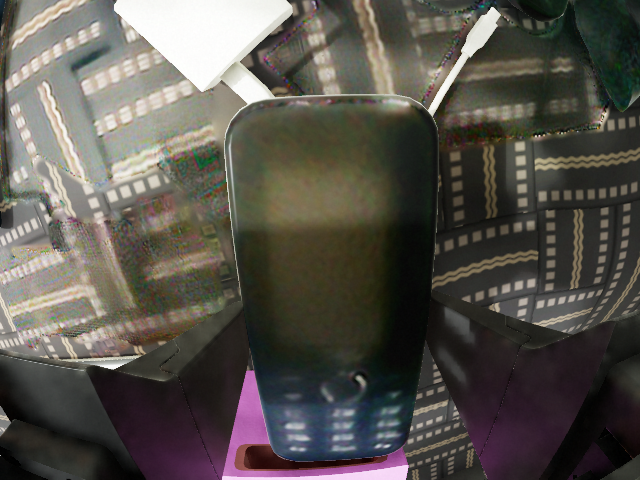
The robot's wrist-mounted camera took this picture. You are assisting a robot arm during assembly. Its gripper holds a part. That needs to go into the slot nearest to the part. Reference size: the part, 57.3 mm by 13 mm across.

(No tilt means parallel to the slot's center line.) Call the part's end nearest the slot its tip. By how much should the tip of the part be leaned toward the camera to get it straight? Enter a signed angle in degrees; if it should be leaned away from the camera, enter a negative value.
2.2°

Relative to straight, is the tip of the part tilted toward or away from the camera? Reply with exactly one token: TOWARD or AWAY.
AWAY

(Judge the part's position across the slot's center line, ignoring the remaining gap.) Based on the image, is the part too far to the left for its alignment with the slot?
No

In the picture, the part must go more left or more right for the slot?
More left
